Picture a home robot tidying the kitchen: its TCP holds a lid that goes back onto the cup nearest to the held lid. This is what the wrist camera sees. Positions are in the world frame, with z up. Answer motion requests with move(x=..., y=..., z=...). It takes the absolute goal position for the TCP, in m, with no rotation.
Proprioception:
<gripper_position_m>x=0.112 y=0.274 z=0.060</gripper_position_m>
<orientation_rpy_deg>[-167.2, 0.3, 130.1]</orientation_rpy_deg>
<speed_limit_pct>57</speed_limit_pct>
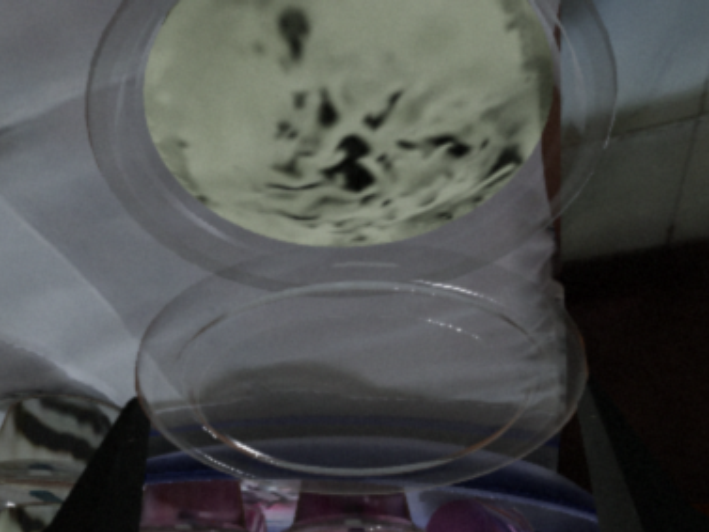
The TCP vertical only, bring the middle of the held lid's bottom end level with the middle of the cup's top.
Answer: move(x=0.112, y=0.274, z=0.034)
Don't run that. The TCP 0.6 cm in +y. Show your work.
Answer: Now at x=0.112 y=0.274 z=0.060
Move by x=0.000 y=0.006 z=0.000
x: 0.112 + 0.000 = 0.112
y: 0.274 + 0.006 = 0.280
z: 0.060 + 0.000 = 0.060
So: move(x=0.112, y=0.280, z=0.060)
